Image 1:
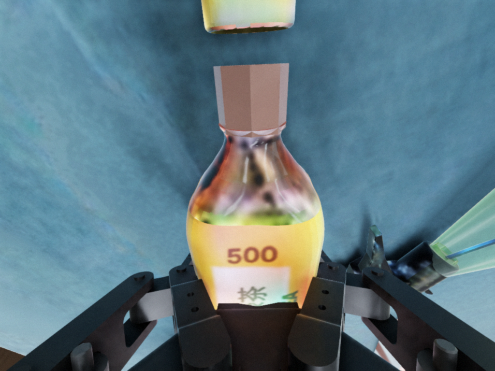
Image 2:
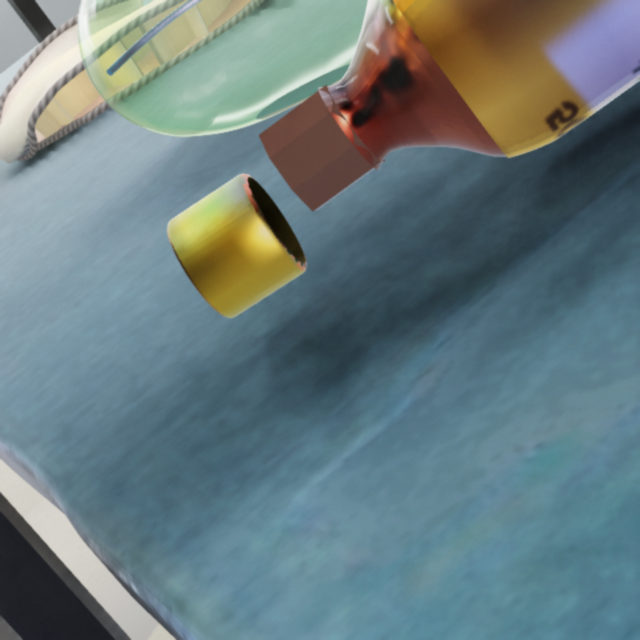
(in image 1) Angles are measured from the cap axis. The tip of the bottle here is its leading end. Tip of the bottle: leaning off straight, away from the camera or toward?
Away

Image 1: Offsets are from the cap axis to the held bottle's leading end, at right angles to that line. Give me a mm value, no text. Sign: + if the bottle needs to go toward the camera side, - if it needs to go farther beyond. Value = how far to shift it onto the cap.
-10

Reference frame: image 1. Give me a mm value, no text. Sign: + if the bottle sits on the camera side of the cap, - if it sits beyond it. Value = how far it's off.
10
